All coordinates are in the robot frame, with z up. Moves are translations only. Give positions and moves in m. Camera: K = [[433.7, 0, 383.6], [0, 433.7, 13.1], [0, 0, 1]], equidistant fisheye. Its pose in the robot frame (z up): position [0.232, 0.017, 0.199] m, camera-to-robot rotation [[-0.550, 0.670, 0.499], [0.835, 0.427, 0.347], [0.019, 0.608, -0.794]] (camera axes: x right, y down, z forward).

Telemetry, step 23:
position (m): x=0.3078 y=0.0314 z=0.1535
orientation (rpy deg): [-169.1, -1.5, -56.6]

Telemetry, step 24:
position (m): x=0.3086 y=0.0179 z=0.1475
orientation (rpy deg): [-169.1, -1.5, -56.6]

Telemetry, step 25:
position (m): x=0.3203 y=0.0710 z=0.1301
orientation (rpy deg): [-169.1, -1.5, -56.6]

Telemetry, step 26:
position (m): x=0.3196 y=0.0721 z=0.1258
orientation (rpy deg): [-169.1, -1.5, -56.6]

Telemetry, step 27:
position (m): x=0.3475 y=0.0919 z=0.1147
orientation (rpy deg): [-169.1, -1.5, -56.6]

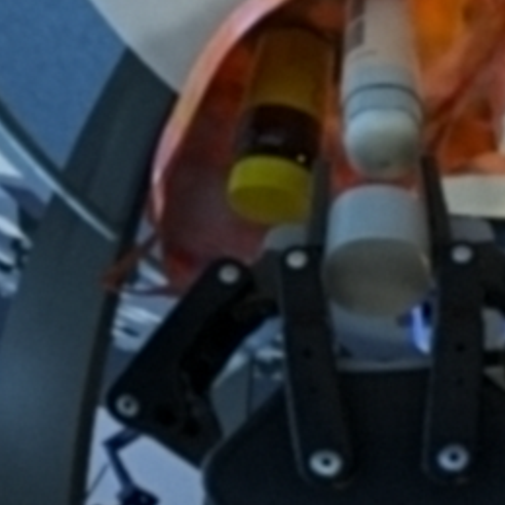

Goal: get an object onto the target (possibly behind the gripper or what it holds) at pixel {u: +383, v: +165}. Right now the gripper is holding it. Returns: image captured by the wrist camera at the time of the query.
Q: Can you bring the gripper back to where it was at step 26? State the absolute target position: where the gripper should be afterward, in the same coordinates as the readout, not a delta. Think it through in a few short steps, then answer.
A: Now at x=0.3475 y=0.0919 z=0.1147
Move by x=-0.0279 y=-0.0198 z=0.0111
x: 0.3475 - 0.0279 = 0.3196
y: 0.0919 - 0.0198 = 0.0721
z: 0.1147 + 0.0111 = 0.1258
So: x=0.3196 y=0.0721 z=0.1258
